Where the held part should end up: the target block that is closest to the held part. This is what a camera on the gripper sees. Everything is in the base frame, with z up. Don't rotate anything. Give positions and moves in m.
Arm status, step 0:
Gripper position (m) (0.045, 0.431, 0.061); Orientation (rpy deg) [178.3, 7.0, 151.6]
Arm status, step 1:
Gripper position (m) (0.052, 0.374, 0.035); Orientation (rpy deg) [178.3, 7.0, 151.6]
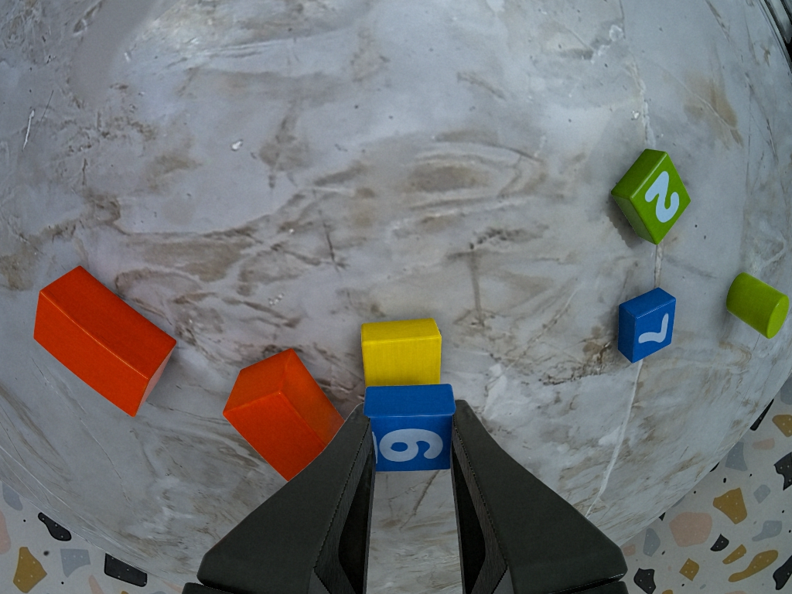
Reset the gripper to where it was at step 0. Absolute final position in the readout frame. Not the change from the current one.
(0.045, 0.431, 0.061)
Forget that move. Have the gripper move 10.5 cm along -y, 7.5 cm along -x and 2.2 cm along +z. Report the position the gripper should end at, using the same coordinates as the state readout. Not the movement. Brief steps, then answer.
Now at (0.052, 0.374, 0.035)
Move by (-0.075, -0.105, 0.022)
x: 0.052 - 0.075 = -0.023
y: 0.374 - 0.105 = 0.269
z: 0.035 + 0.022 = 0.057
Answer: (-0.023, 0.269, 0.057)
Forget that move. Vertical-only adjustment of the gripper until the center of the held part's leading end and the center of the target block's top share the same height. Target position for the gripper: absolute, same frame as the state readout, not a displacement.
(0.052, 0.374, 0.018)
